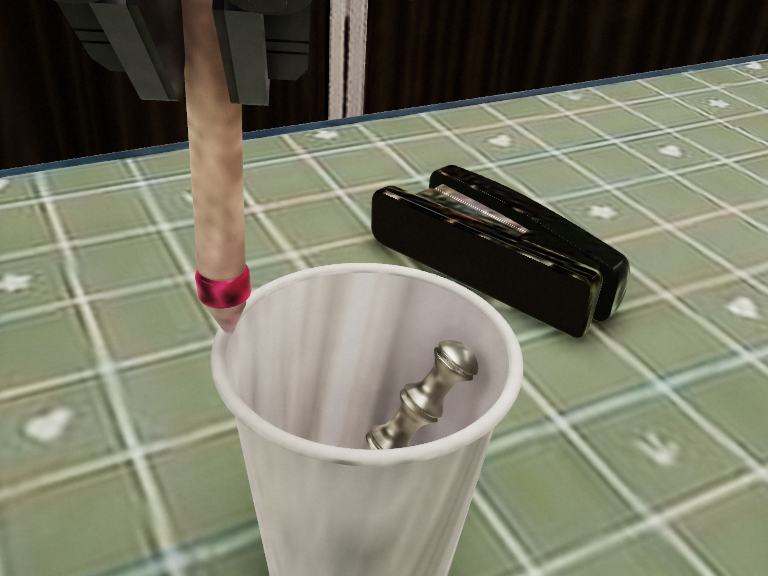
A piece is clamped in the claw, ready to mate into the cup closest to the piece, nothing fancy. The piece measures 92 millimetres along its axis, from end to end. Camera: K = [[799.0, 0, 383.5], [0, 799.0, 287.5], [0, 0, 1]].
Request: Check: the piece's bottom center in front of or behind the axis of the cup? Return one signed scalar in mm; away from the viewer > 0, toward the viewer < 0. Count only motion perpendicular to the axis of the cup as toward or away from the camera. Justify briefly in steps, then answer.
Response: Bottom at (229,335), cup at (368,343)
Gap along the axis ≈ 0.8 mm
Pushed straight in, it lands at (229,338)
Its miss has a component of 8.9 px away from the viewer
Scale that way ≈ 2.6 px/mm
Offset = 8.9 / 2.6 = 3.4 mm
=> 3.4
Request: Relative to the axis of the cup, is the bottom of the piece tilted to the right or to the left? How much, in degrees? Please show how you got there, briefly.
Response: Bottom at (229,335)
50 mm back along its center line: (217,138)
If it were straight, that would be at (213,138)
The difference has a component of 3.7 px to the right
At about 5.05 px/mm, that's 3.7 / 5.05 = 0.7 mm
Its tail end leans asin(0.7 / 50) = 1° that way, so its bottom points to the left
=> left, 1 degree
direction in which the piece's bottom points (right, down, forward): [-0.06, 0.83, 0.56]
